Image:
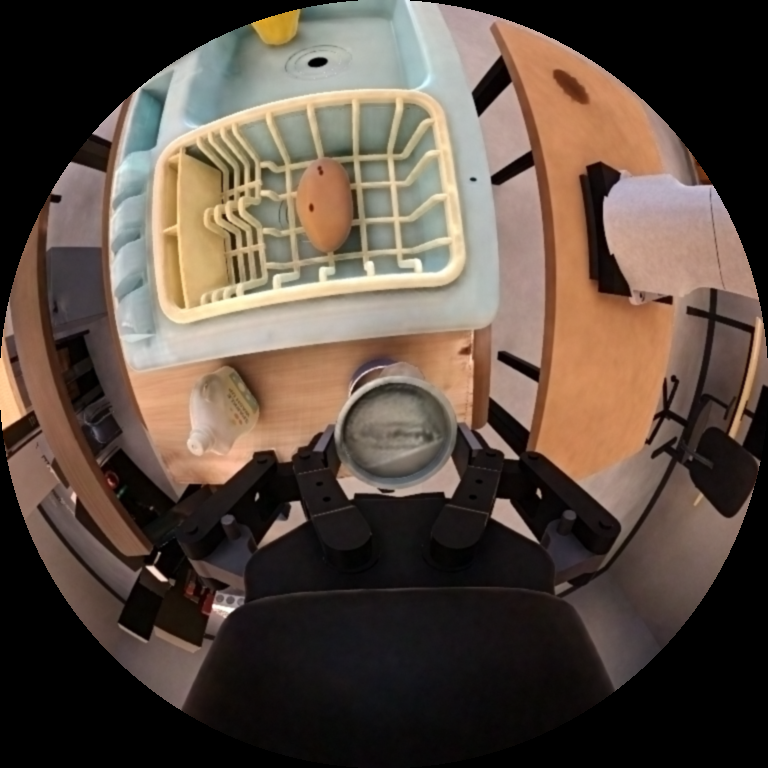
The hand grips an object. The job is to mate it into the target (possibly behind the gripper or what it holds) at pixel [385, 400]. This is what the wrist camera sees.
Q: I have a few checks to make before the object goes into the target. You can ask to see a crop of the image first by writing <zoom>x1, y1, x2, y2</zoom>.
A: <zoom>290, 280, 530, 520</zoom>
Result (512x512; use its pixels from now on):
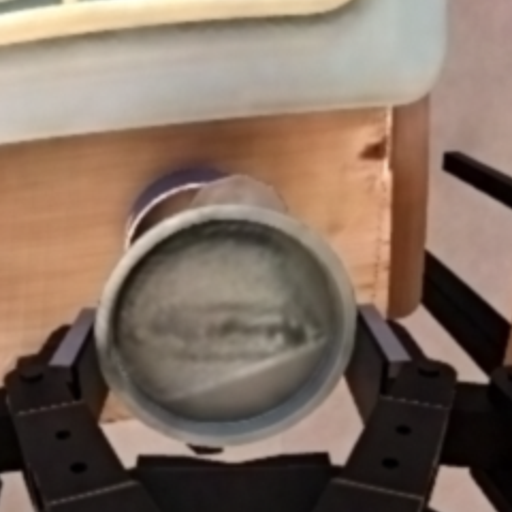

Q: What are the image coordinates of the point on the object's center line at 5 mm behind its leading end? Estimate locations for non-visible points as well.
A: (227,332)

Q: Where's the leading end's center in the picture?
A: (225,324)

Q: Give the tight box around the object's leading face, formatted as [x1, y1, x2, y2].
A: [116, 216, 331, 417]

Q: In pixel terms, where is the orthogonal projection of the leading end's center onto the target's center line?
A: (237,375)

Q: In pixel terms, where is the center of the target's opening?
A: (202,258)

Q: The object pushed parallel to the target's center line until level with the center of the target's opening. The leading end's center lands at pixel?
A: (193,218)

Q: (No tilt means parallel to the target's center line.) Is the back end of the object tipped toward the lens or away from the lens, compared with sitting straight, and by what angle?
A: Toward the lens, 8.0°

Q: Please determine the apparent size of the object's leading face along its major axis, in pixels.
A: 217 px

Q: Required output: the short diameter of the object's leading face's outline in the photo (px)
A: 198 px

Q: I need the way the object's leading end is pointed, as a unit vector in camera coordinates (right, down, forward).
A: [-0.08, -0.22, 0.97]

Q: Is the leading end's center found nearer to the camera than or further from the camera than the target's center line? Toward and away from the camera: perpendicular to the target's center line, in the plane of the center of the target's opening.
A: Nearer

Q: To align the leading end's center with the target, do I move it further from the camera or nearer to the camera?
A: Further
